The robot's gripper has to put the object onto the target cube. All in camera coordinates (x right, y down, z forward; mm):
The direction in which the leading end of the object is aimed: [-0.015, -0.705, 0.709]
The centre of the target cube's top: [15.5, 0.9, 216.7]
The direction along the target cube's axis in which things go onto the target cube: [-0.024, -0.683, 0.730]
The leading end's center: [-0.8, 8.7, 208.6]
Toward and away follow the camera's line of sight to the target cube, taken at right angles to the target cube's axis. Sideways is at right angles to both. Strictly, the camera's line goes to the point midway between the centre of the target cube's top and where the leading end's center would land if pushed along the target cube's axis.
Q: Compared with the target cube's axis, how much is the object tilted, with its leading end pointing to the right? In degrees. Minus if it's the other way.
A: +1

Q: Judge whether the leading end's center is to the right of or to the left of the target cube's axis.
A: left

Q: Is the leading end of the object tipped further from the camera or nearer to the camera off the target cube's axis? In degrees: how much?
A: 2° nearer
